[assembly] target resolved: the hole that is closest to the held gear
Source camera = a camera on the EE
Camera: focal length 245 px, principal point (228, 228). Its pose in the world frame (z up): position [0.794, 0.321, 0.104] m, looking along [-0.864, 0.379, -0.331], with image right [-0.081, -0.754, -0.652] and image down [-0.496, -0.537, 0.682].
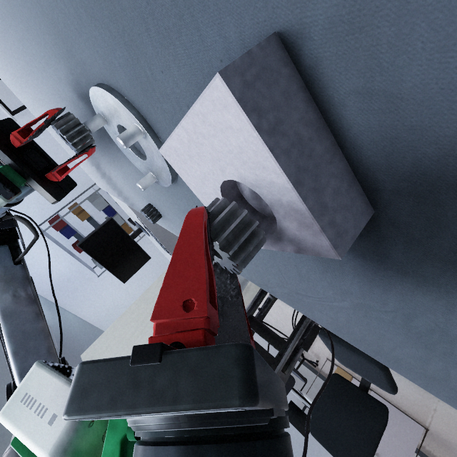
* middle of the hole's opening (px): (247, 209)
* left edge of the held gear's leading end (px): (214, 199)
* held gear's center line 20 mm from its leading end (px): (218, 244)
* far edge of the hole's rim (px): (237, 219)
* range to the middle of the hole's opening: 15.5 cm
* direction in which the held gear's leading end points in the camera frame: [0.64, -0.70, 0.32]

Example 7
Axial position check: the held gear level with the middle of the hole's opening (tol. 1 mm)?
no
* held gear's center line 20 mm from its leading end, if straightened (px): (218, 244)
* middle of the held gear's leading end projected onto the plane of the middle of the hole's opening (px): (247, 213)

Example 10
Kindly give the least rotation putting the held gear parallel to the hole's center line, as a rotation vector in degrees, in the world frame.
[-1, 1, 0]

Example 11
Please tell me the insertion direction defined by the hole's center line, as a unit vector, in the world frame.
[0.00, 0.00, -1.00]

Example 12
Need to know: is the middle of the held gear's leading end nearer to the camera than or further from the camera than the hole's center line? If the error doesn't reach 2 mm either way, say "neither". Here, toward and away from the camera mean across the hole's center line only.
further

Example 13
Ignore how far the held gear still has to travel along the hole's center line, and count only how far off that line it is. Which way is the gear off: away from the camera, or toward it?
away

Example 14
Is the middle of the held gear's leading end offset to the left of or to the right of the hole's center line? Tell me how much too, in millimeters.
right, 2.1 mm

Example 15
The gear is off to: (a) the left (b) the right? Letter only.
b

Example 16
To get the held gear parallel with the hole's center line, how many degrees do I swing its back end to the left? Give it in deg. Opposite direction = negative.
1
